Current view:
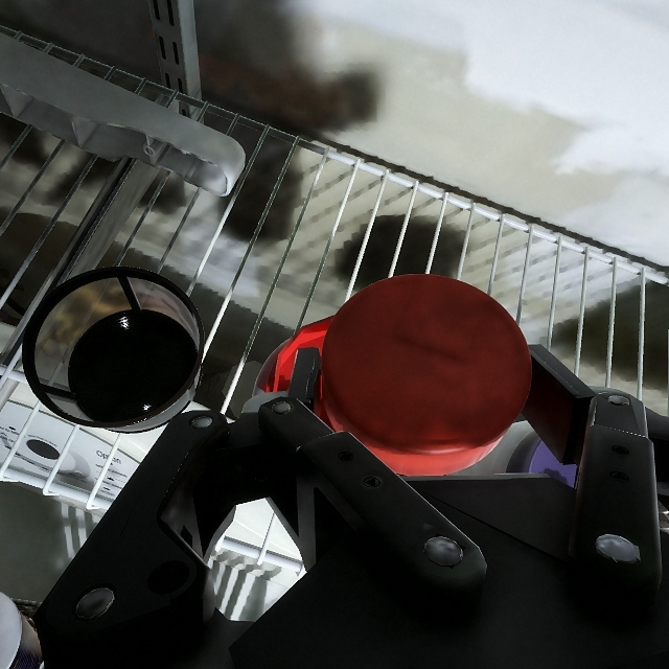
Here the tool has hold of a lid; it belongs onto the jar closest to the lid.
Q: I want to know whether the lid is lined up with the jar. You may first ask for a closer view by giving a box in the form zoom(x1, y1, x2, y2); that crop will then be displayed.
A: zoom(190, 150, 550, 510)
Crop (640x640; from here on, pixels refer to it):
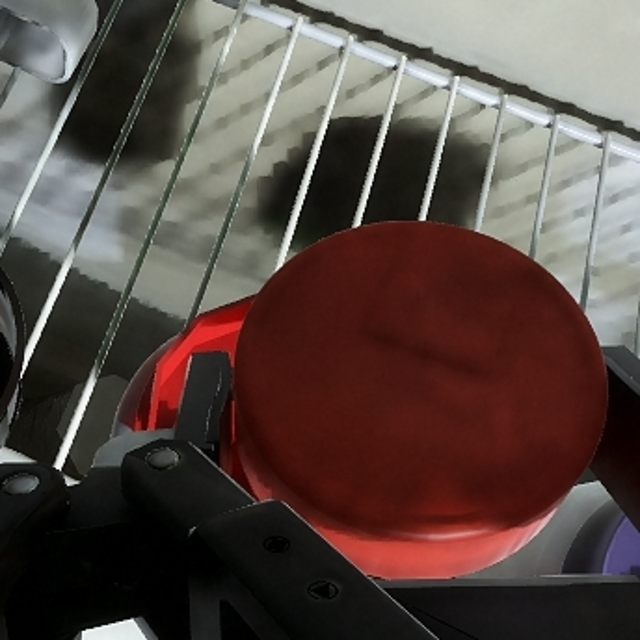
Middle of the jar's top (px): [280, 413]
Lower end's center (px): [402, 416]
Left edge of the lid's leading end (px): [234, 424]
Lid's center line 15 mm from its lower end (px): [412, 380]
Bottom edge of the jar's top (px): [282, 548]
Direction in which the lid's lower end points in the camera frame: [0.03, 0.52, 0.85]
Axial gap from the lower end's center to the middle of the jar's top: 27.0 mm
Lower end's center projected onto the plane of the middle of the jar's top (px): [360, 447]
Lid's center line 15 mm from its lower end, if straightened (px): [431, 395]

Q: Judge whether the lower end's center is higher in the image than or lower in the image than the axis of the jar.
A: Lower

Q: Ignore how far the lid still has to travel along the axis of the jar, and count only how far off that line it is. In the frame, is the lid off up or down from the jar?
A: down

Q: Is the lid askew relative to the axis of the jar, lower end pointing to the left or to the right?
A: Right

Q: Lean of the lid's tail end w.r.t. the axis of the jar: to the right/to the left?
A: Left

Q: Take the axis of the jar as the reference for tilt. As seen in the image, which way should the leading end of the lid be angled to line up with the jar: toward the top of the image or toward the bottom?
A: top

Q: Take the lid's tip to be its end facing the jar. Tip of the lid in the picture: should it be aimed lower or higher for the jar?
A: higher
